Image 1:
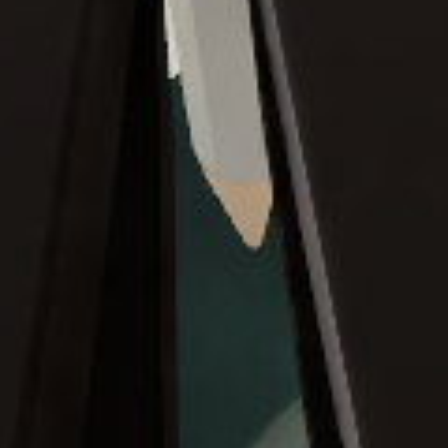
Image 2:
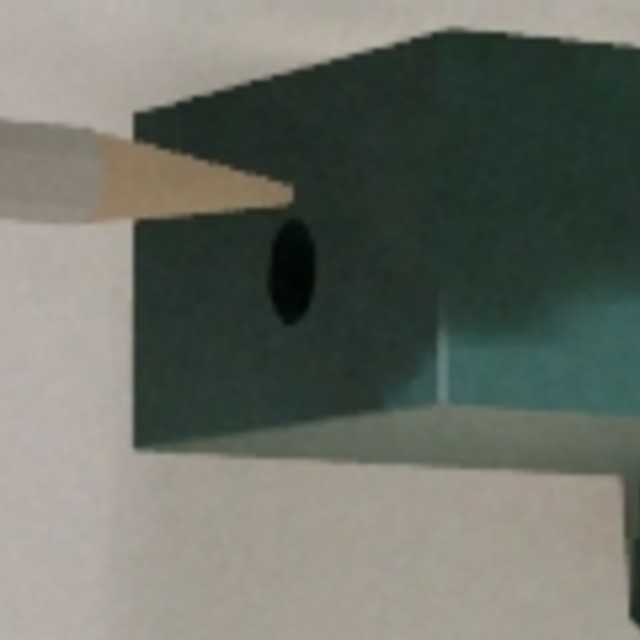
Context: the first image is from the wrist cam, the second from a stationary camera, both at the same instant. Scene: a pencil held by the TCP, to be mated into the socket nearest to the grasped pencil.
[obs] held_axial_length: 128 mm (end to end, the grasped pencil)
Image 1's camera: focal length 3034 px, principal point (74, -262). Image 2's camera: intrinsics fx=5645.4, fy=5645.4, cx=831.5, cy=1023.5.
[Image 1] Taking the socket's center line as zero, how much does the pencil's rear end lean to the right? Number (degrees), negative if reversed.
1
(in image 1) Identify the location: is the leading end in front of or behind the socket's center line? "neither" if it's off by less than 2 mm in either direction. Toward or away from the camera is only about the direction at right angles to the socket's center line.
in front
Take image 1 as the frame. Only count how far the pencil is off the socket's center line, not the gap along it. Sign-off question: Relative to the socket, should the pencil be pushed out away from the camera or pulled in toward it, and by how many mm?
Out away from the camera, 6.2 mm
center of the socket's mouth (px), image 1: (254, 175)
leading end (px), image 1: (253, 240)
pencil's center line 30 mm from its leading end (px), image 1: (223, 24)
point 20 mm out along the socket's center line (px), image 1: (231, 36)
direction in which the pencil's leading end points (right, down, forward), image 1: [0.11, 0.57, 0.81]
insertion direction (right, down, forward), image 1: [0.12, 0.57, 0.81]
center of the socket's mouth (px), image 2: (292, 271)
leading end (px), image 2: (288, 195)
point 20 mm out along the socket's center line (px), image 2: (4, 250)
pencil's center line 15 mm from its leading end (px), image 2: (70, 175)
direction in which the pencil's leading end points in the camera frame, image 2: [0.85, 0.00, 0.52]
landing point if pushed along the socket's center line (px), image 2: (324, 198)
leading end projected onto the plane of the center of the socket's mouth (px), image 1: (256, 256)
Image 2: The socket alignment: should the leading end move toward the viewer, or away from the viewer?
away
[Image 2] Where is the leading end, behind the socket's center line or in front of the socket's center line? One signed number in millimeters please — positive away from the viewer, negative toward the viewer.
-4.0
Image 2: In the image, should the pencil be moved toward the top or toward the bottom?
Bottom
